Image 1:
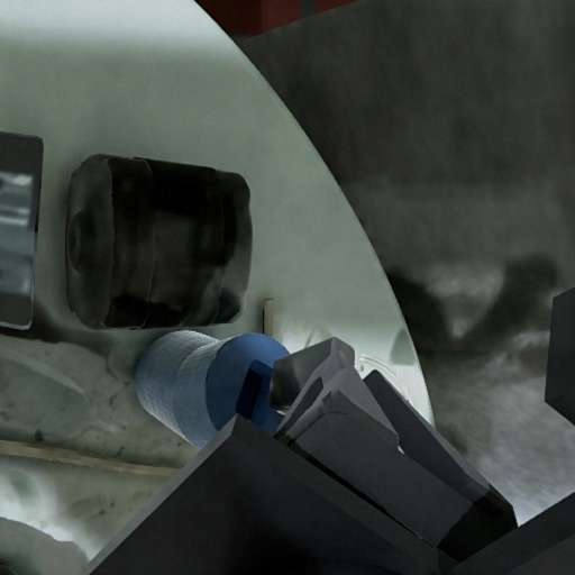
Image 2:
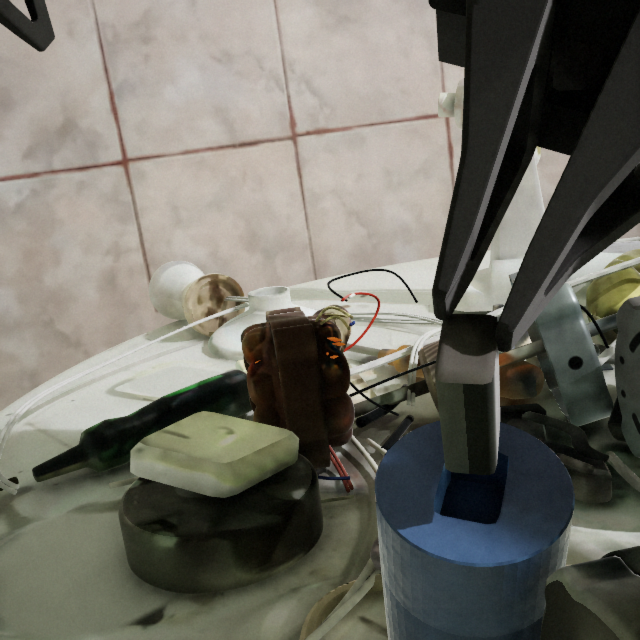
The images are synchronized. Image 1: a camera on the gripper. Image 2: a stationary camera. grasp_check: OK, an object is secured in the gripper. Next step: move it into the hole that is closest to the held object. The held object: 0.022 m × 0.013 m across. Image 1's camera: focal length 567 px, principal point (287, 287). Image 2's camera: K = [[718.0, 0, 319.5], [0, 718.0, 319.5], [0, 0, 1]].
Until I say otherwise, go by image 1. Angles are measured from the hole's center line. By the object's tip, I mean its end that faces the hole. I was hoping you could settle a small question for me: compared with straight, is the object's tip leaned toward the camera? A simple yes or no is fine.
Yes
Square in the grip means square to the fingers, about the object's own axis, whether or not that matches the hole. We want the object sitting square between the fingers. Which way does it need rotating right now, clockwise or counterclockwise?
It needs rotating clockwise, by 16°.
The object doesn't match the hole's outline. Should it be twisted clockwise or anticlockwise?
clockwise
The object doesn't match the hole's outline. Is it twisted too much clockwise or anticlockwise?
anticlockwise
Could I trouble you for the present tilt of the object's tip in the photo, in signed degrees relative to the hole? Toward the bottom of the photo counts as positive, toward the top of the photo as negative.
+7°
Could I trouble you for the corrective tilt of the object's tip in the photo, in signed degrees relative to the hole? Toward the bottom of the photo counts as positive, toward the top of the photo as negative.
-7°
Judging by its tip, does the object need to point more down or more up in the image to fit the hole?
up
